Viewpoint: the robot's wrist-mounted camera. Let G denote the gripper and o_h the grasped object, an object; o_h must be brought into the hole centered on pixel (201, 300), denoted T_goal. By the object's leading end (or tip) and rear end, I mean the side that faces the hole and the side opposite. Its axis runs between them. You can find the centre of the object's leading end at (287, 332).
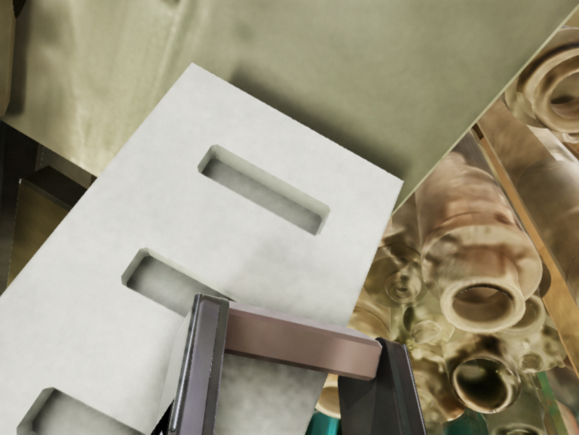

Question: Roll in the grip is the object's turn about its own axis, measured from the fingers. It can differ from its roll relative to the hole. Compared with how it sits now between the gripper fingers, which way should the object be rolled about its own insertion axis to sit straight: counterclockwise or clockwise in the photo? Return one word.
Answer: clockwise
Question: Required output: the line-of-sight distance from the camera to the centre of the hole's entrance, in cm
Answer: 10.2 cm
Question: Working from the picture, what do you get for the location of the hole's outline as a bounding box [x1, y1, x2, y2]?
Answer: [117, 244, 280, 358]
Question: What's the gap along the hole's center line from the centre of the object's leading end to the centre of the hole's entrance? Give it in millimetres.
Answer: Hard to tell from nearly end-on: about 2 to 13 mm. A look from the side would help.
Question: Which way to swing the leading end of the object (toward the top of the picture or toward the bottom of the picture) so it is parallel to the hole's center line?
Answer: down
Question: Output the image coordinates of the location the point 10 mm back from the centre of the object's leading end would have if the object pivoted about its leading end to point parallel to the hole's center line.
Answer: (297, 329)
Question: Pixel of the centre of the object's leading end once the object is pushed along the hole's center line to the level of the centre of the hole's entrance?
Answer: (282, 333)
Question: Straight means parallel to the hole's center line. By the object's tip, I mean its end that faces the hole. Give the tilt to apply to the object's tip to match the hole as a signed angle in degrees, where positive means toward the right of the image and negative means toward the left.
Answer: +5°
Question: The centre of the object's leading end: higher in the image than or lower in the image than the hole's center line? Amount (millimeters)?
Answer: lower, 7.6 mm
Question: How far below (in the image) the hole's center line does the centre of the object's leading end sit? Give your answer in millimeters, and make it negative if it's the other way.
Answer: 7.6
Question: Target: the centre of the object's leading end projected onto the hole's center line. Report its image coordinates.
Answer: (201, 297)
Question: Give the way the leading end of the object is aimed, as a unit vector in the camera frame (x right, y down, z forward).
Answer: [-0.30, 0.04, 0.95]
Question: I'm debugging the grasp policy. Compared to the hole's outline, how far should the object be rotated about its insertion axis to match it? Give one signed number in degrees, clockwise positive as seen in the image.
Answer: 15°
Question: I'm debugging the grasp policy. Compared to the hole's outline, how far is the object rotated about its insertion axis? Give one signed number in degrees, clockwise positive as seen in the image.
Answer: -15°
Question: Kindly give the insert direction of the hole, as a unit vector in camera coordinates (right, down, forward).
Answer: [-0.23, 0.34, 0.91]
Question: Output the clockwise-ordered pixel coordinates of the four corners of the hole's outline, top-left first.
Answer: (142, 244), (280, 318), (261, 358), (117, 281)
